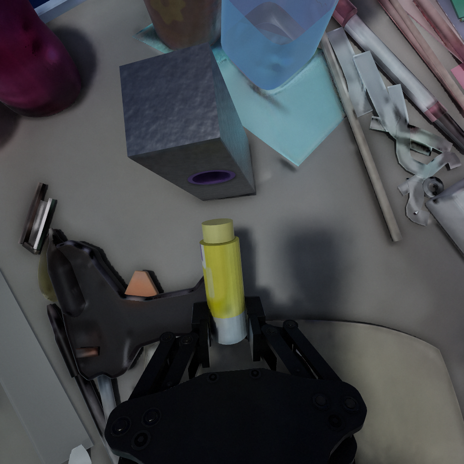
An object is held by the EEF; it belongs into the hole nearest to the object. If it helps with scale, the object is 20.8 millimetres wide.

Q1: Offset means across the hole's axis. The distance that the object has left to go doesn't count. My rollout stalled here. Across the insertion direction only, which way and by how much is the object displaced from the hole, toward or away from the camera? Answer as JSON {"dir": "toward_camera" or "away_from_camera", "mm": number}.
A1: {"dir": "toward_camera", "mm": 10.8}

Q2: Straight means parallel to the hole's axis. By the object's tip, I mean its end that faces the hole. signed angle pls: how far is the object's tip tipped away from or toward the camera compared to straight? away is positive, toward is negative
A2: -19°

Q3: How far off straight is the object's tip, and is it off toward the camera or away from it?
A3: 19°, toward the camera
